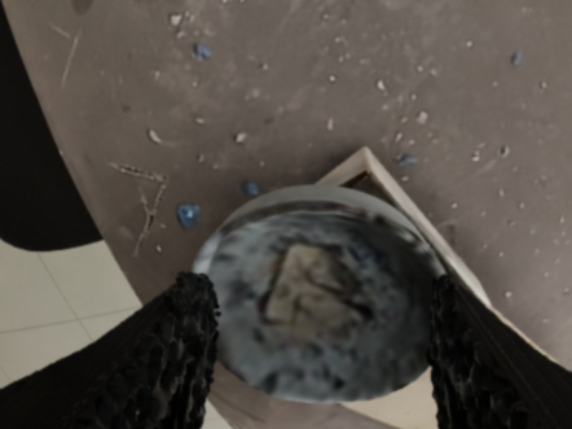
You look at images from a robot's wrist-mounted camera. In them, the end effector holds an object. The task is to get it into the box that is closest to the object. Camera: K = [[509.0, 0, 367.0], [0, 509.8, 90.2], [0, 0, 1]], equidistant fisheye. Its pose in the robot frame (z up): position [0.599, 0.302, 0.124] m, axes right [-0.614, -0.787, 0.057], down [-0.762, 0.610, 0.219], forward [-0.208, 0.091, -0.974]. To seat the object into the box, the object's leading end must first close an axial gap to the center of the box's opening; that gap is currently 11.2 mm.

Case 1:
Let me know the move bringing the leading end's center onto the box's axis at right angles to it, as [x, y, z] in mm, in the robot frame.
[-16.1, 3.3, 0.0]

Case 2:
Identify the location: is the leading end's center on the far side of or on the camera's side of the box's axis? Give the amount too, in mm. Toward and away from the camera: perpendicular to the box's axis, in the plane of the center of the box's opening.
15 mm to the camera's side

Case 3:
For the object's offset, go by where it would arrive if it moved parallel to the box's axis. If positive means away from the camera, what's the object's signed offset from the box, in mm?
-15 mm

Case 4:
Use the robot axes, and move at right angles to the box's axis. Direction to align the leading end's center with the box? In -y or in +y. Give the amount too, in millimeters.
3 mm +y

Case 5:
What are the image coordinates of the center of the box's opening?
(353, 307)

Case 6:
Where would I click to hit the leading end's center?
(320, 284)

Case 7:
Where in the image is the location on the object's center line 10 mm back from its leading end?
(318, 311)

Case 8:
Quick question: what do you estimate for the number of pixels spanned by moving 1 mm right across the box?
4.0

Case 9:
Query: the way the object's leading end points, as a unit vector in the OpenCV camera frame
[-0.05, -0.20, 0.98]

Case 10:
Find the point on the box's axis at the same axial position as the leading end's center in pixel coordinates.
(355, 335)

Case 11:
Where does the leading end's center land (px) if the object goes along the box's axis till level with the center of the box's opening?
(321, 258)
